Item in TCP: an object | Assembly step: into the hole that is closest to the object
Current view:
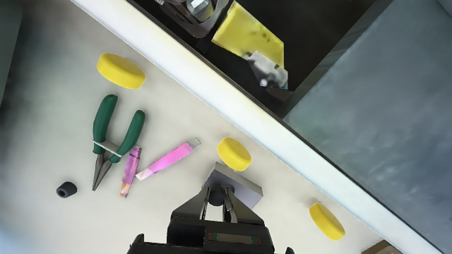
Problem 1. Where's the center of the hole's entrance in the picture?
(226, 190)
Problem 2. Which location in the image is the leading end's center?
(217, 191)
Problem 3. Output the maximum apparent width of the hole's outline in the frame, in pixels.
18 px
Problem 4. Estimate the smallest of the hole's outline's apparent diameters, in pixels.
14 px
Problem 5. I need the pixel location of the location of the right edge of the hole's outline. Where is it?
(234, 191)
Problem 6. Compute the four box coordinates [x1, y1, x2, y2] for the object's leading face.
[210, 185, 225, 197]
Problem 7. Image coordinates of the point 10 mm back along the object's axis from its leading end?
(216, 197)
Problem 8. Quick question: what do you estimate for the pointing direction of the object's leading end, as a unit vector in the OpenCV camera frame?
[0.10, -0.30, 0.95]
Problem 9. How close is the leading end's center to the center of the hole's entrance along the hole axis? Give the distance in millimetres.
2.8 mm
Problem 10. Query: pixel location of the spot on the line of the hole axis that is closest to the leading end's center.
(225, 191)
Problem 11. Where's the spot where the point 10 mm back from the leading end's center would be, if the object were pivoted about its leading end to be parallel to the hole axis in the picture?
(216, 197)
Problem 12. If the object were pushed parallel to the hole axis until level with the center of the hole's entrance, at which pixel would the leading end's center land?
(218, 190)
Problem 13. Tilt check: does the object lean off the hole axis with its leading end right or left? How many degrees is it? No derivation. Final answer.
right, 1°
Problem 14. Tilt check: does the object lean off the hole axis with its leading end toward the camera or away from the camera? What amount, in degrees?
0°
